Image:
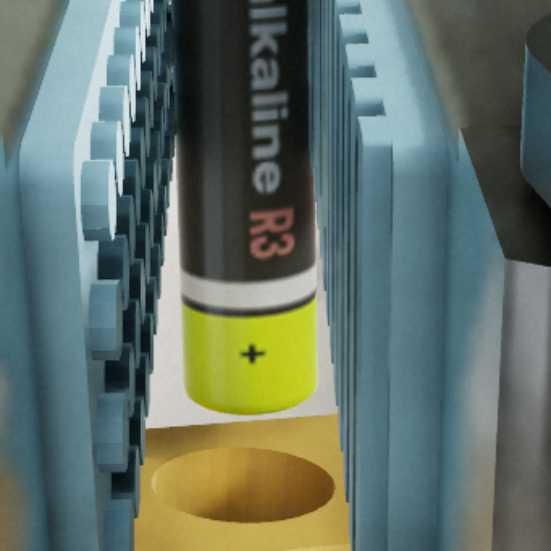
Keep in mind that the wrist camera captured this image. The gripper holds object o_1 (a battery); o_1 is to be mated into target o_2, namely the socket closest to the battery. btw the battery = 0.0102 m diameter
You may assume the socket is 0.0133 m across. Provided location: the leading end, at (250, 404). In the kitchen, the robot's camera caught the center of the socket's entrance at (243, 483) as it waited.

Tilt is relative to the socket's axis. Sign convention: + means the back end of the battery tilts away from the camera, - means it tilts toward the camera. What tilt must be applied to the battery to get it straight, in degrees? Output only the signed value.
+2
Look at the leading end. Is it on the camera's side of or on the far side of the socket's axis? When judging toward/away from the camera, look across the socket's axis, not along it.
far side
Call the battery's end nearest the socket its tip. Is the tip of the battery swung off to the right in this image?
Yes.
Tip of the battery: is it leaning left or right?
Right.
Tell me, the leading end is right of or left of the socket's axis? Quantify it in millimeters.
right, 0.3 mm
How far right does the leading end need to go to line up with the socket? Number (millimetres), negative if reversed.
-0.3
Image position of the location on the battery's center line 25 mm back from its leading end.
(243, 85)
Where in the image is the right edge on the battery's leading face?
(316, 403)
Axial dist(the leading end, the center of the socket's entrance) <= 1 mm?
no
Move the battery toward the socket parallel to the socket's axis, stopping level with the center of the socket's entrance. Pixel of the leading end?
(249, 442)
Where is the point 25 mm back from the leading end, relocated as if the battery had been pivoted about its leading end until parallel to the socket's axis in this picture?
(263, 83)
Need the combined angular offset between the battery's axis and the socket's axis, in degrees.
4°
